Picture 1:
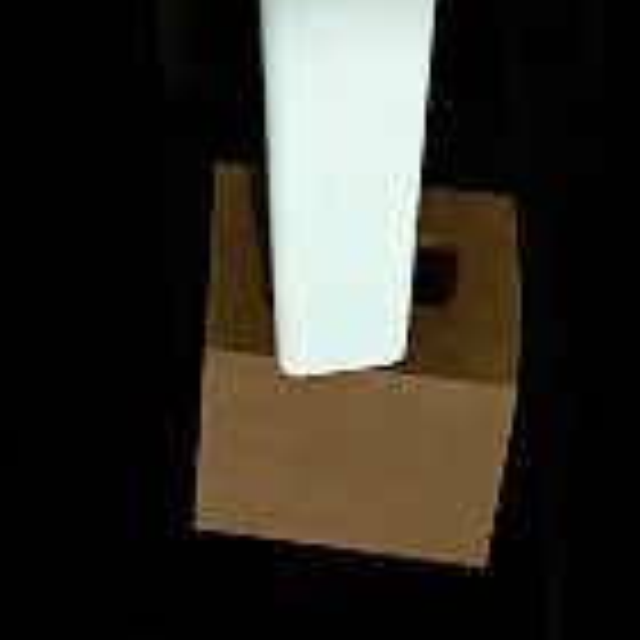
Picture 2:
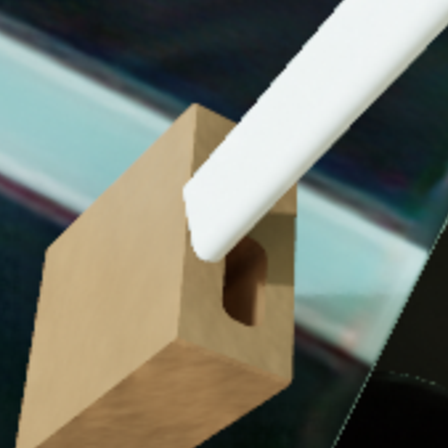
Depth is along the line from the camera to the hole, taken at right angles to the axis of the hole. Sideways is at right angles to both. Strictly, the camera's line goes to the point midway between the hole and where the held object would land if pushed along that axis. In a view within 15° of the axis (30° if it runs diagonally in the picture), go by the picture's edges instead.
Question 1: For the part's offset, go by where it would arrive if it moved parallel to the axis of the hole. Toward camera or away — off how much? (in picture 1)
6.1 mm toward the camera.

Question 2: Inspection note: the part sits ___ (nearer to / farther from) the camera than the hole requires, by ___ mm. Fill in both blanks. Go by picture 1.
Nearer to, 6.1 mm

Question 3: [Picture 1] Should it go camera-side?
No.

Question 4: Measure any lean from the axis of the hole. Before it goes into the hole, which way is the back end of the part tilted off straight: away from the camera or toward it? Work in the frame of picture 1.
The back end is tilted 5° toward the camera.

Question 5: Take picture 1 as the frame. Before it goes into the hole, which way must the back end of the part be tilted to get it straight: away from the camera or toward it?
The back end must be tilted 5° away from the camera.

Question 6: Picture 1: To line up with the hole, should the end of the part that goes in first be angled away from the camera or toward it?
toward

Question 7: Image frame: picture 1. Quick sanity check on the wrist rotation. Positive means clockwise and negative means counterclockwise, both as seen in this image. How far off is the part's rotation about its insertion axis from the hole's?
-14°

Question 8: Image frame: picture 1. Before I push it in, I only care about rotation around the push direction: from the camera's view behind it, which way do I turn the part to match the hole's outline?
Clockwise

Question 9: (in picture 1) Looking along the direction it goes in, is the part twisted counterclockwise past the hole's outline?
Yes.

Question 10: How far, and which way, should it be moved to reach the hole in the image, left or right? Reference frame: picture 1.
2.4 mm right
